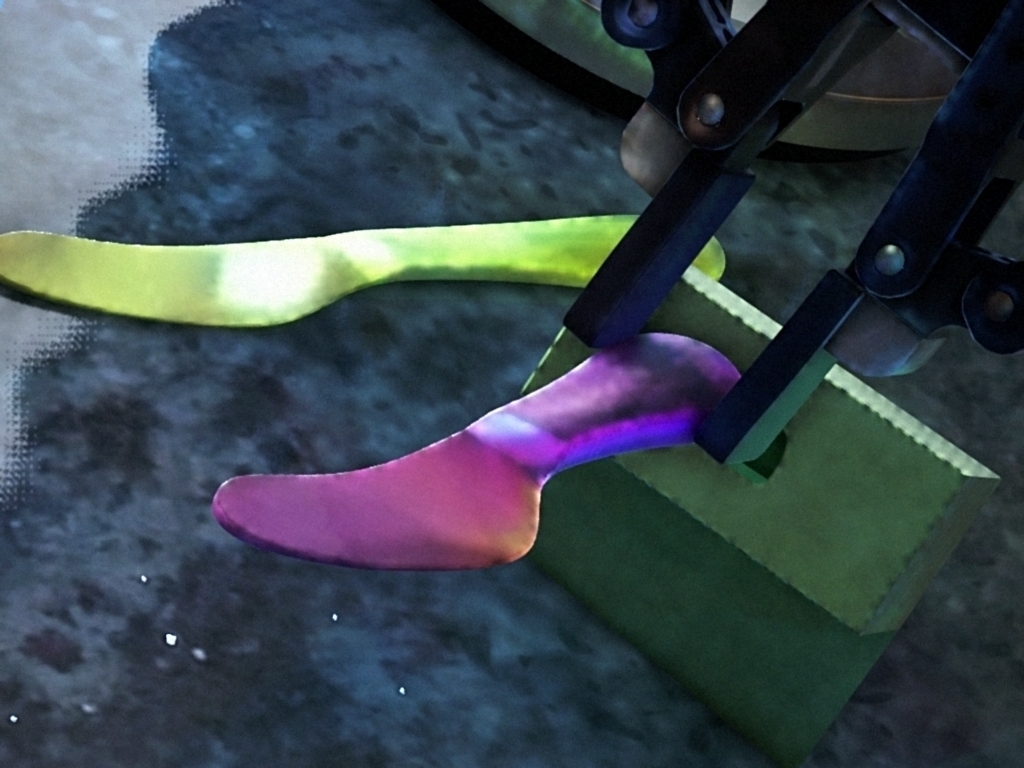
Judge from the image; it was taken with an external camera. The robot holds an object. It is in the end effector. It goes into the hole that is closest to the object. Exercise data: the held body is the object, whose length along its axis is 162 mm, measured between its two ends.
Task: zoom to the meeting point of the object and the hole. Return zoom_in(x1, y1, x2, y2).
zoom_in(460, 120, 880, 540)
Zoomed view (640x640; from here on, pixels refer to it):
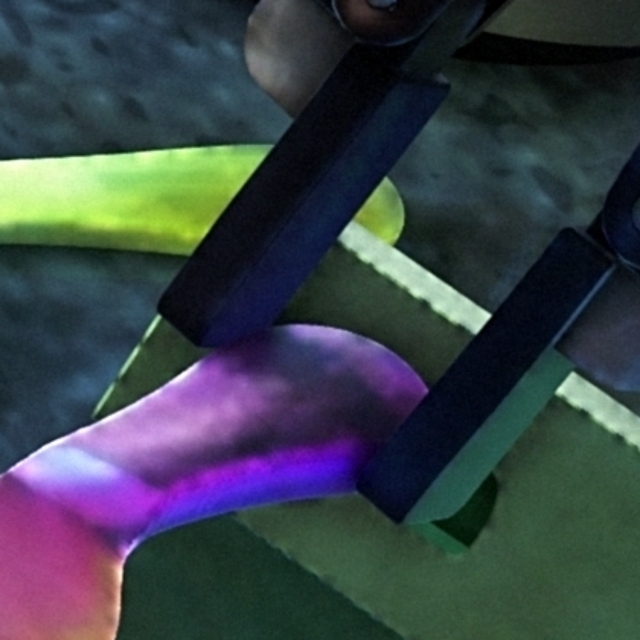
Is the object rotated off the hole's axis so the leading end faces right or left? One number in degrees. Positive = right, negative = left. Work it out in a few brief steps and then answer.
Leading end at [375, 378]
50 mm back along its center line: [205, 448]
If it were straight, that would be at [271, 358]
The difference has a component of 69.6 px left
At about 9.38 px/mm, that's 69.6 / 9.38 = 7.4 mm
Its tail end leans asin(7.4 / 50) = 9° that way, so its leading end points right
=> 9
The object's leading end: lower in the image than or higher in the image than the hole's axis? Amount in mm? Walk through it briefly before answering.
Leading end at [375, 378], hole at [387, 441]
Gap along the axis ≈ 4.9 mm
Pushed straight in, it lands at [384, 380]
Its miss has a component of 61.1 px up in the image
Scale that way ≈ 8.87 px/mm
Offset = 61.1 / 8.87 = 6.9 mm
=> 6.9 mm higher
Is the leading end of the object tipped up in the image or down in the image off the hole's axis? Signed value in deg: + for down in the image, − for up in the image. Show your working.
Leading end at [375, 378]
50 mm back along its center line: [205, 448]
If it were straight, that would be at [271, 358]
The difference has a component of 87.9 px down in the image
At about 9.65 px/mm, that's 87.9 / 9.65 = 9.1 mm
Its tail end leans asin(9.1 / 50) = 10° that way, so its leading end points up in the image
=> -10
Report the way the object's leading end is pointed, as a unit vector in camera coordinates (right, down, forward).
[0.40, -0.15, 0.90]
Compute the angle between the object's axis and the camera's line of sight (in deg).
22
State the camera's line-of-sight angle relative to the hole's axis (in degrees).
12
